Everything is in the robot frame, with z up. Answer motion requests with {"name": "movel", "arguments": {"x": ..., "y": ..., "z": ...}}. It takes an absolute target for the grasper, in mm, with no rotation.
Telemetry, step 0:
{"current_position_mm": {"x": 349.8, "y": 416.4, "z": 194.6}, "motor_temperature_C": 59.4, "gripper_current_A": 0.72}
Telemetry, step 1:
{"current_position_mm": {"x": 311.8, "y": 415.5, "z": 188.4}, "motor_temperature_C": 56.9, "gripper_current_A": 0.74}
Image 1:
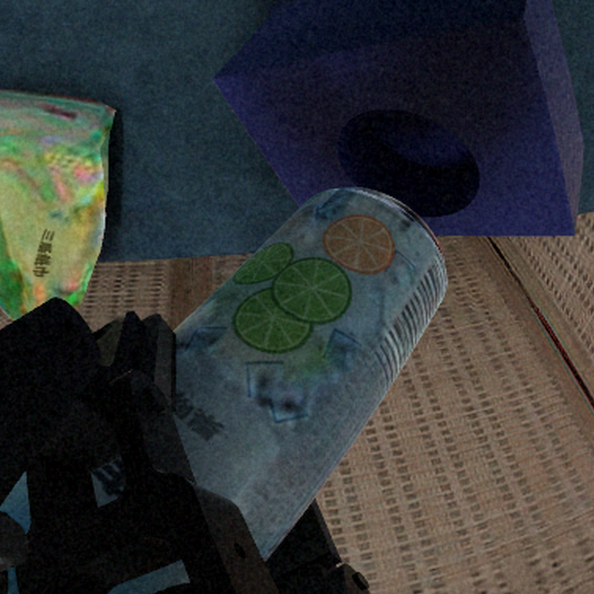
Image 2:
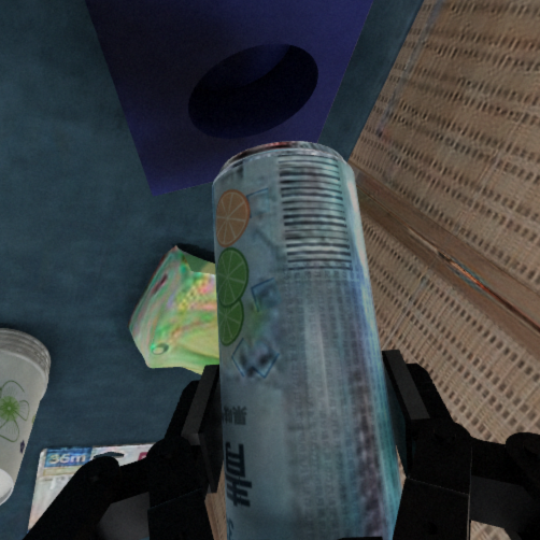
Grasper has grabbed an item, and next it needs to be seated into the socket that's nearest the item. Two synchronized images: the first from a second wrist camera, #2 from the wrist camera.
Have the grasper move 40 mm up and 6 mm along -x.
{"name": "movel", "arguments": {"x": 305.8, "y": 415.5, "z": 228.4}}

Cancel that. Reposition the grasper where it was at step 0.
{"name": "movel", "arguments": {"x": 349.8, "y": 416.4, "z": 194.6}}
